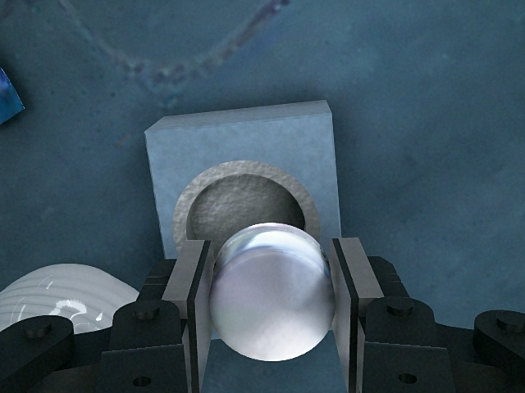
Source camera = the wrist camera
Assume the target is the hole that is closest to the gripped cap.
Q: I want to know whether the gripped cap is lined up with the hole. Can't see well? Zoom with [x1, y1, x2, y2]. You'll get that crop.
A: [170, 123, 440, 393]
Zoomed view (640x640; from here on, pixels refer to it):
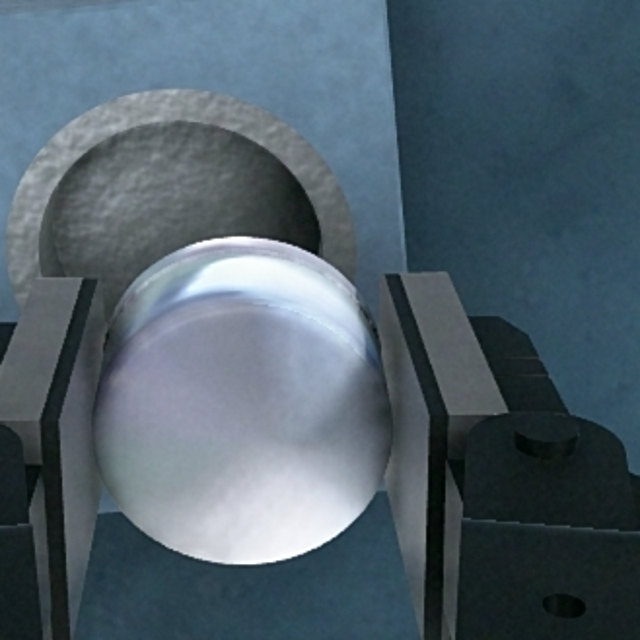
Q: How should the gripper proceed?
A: Shift the gripped cap 8.8 mm left and 3.0 mm to the near side. Then push it straight in.
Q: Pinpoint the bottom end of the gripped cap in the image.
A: (242, 357)
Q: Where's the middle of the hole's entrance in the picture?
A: (180, 255)
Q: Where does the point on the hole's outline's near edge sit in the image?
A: (198, 118)
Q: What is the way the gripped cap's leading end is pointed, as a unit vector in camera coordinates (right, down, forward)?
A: [0.02, -0.31, 0.95]
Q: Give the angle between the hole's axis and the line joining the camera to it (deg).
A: 20
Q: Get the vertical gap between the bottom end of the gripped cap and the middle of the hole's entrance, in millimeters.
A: 22.2
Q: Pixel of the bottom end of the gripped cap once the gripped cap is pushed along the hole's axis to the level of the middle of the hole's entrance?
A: (247, 287)
